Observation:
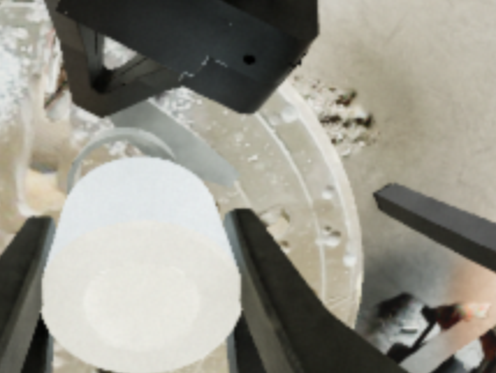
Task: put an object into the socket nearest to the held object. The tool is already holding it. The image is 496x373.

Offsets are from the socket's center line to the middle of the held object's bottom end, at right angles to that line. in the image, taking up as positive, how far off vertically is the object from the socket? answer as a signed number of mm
+6.2 mm
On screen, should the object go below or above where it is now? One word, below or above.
below
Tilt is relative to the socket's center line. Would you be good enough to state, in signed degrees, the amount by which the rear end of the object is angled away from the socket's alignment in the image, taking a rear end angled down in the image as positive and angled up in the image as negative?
+11°
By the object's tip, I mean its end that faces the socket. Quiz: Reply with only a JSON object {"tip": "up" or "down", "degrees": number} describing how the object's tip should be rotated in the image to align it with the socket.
{"tip": "down", "degrees": 11}
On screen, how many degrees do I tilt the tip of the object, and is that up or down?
11°, down
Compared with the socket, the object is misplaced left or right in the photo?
Right
